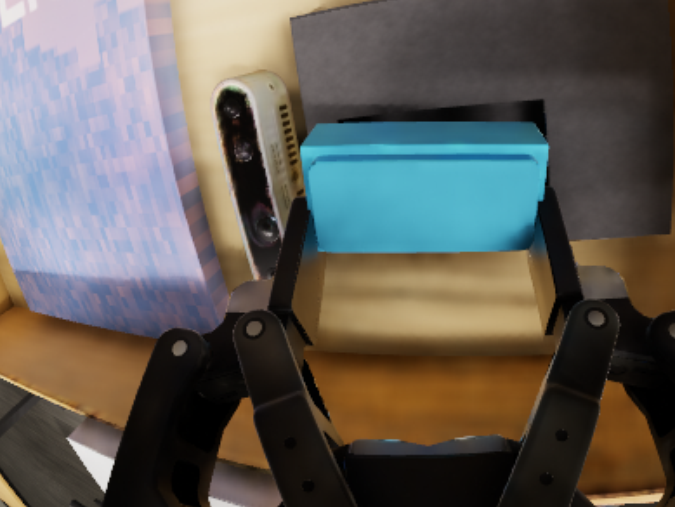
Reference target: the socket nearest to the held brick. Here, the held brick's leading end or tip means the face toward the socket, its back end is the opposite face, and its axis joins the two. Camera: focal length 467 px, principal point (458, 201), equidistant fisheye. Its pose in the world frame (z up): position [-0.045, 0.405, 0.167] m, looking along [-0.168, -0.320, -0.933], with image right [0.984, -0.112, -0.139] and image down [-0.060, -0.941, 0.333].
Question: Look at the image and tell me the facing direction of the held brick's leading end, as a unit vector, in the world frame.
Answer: [-0.17, 0.15, -0.97]
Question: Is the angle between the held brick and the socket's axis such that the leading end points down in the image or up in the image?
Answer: up
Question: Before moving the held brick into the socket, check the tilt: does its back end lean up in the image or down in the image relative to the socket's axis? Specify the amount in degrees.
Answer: 7 degrees down
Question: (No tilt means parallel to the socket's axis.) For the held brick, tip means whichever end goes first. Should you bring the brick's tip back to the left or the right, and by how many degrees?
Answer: The right, 11°
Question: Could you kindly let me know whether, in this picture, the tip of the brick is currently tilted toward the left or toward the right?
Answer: The tip is tilted toward the left.
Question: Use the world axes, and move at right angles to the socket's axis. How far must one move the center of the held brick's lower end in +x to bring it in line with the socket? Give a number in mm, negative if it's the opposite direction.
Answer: 3
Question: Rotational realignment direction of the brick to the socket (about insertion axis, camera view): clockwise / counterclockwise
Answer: counterclockwise
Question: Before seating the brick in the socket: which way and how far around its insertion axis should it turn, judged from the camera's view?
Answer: counterclockwise 8°
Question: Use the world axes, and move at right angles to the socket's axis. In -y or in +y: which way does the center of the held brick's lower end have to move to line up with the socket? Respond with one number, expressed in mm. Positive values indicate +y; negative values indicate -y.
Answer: -1
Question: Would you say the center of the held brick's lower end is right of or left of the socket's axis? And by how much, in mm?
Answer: 3 mm left
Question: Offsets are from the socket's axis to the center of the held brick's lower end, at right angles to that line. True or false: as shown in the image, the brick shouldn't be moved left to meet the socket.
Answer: True
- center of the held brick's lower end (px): (425, 172)
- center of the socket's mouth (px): (442, 163)
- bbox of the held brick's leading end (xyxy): [316, 122, 534, 219]
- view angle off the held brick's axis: 23 degrees
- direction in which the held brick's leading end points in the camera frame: [-0.05, -0.45, 0.89]
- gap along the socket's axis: 13 mm
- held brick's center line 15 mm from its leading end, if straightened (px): (414, 187)
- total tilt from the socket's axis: 13 degrees
